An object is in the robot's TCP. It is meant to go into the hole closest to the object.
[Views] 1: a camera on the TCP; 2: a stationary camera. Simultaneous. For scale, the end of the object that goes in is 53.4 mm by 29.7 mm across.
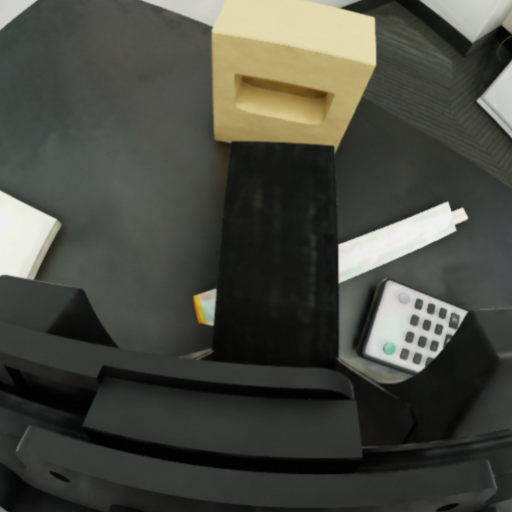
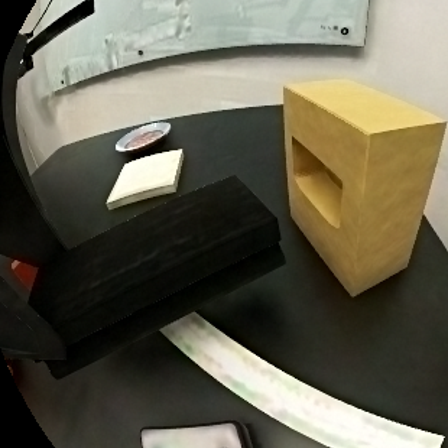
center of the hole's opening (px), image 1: (281, 101)
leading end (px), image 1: (282, 157)
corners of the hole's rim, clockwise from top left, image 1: (234, 73), (335, 93), (322, 127), (233, 109)
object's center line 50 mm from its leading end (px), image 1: (278, 243)
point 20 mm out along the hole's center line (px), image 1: (275, 127)
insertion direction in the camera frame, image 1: [0.16, -0.89, 0.42]
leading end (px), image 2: (259, 217)
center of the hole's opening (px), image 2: (313, 181)
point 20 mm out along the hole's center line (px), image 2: (278, 191)
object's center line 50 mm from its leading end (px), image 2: (166, 259)
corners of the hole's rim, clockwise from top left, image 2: (291, 134), (342, 180), (340, 235), (294, 181)
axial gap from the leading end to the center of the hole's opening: 34 mm
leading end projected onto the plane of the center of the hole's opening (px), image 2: (319, 197)
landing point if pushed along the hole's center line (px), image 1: (290, 110)
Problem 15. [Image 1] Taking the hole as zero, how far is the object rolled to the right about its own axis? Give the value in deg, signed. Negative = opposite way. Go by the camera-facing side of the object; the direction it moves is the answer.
-7
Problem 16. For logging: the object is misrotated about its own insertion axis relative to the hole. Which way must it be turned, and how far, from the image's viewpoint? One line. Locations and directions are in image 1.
clockwise 7 degrees
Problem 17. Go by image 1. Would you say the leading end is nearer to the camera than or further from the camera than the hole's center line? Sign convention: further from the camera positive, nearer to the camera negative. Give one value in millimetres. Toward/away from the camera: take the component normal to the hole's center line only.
7
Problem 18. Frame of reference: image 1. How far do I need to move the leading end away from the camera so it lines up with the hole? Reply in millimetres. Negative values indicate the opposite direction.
-7
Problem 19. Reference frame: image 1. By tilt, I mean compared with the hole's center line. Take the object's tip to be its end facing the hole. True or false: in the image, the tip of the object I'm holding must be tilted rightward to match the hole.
True
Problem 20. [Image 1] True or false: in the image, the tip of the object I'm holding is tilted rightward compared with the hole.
False
